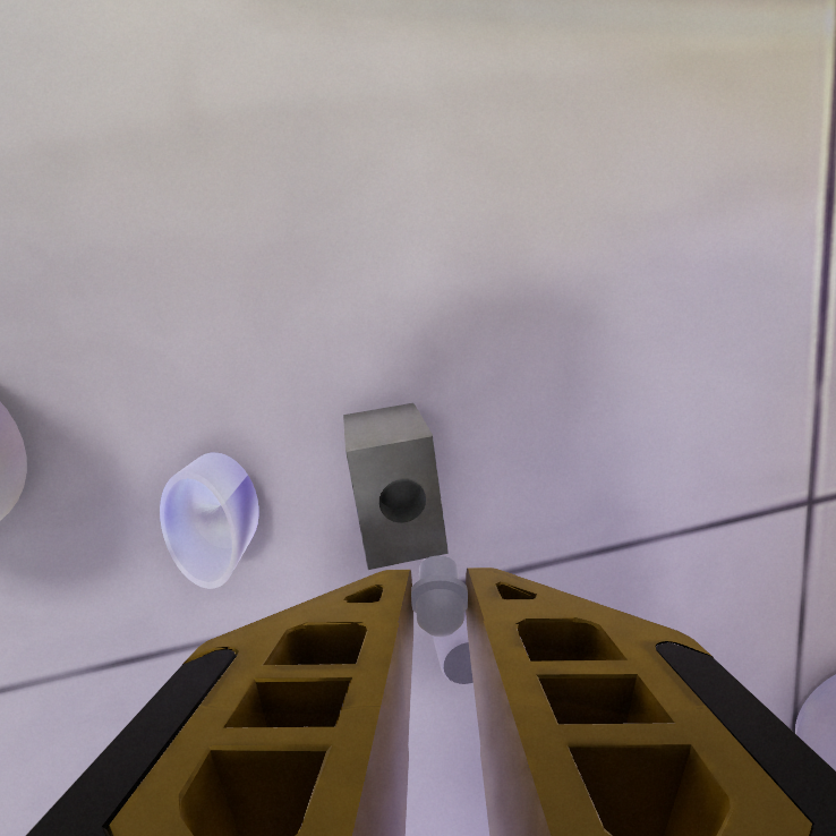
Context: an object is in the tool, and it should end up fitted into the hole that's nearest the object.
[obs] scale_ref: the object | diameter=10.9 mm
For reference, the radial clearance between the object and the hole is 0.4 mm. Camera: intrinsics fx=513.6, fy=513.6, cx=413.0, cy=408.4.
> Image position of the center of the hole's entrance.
(402, 501)
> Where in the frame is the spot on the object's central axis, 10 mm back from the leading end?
(440, 614)
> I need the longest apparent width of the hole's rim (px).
47
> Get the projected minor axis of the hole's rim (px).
43
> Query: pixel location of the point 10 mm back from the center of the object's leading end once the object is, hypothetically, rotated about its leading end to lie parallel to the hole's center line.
(449, 601)
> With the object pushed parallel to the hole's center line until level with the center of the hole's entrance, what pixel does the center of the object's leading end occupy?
(414, 500)
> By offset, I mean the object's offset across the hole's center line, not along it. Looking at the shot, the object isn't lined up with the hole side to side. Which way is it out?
Right
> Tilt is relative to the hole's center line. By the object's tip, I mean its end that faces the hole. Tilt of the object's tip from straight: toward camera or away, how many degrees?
Toward, 14.5°
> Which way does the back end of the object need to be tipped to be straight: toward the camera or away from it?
The back end needs to be tipped toward the camera.
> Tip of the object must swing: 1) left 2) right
1
